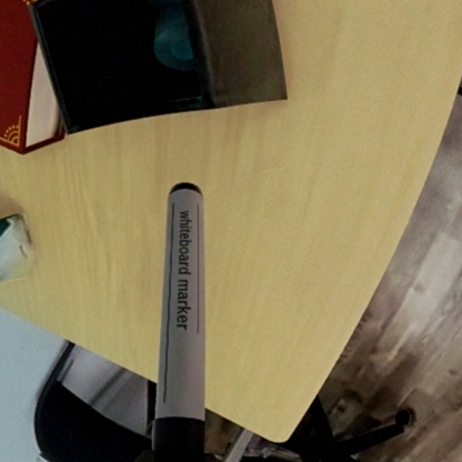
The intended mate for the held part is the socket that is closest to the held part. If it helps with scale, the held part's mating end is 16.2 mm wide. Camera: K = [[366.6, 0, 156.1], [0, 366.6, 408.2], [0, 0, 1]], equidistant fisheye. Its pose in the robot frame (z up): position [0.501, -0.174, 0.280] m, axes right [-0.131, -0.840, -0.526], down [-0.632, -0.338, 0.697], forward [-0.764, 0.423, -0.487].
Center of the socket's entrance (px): [185, 49]
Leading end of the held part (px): [185, 192]
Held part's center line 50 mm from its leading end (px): [184, 281]
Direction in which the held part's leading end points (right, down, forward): [0.05, -0.97, 0.23]
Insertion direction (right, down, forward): [0.03, -1.00, -0.01]
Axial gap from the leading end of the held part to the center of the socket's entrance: 122 mm
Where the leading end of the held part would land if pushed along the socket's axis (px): [185, 45]
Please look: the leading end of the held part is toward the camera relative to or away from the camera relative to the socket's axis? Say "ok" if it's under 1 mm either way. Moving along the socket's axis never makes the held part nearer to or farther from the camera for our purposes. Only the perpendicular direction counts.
Toward
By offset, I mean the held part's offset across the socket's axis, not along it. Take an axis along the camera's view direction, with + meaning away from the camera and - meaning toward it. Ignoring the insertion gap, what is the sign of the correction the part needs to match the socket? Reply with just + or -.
+
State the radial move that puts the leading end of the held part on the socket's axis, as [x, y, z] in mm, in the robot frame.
[-2.8, 1.4, -1.9]
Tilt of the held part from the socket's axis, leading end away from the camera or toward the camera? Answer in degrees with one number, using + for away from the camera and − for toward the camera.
14
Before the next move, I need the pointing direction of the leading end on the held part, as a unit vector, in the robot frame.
[0.43, 0.38, -0.82]
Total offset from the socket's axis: 4 mm
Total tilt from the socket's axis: 14°
